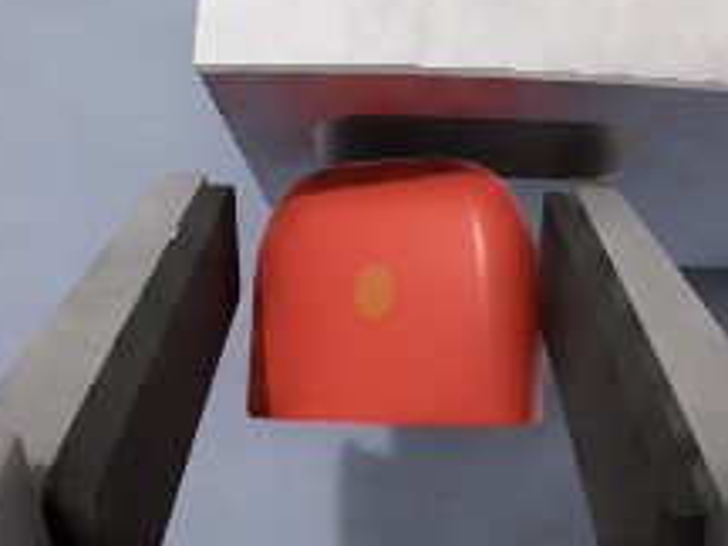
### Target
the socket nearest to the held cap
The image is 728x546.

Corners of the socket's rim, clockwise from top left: (308, 113), (662, 126), (605, 182), (322, 173)
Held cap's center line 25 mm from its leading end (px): (396, 416)
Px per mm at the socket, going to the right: 9.6
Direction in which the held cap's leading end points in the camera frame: [0.02, -0.98, 0.17]
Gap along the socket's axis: 2 mm
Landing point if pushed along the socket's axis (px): (400, 148)
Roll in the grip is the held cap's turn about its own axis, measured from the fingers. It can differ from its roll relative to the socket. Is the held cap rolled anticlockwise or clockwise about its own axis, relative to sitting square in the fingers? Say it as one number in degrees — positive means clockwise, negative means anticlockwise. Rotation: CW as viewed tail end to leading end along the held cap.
-18
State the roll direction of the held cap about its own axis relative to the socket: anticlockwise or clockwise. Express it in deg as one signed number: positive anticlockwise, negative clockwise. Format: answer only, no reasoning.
18
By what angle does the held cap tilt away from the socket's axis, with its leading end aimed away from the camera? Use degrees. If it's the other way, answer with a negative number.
0
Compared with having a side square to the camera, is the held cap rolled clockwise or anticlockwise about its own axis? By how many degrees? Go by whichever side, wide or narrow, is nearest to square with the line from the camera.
Anticlockwise, 17°
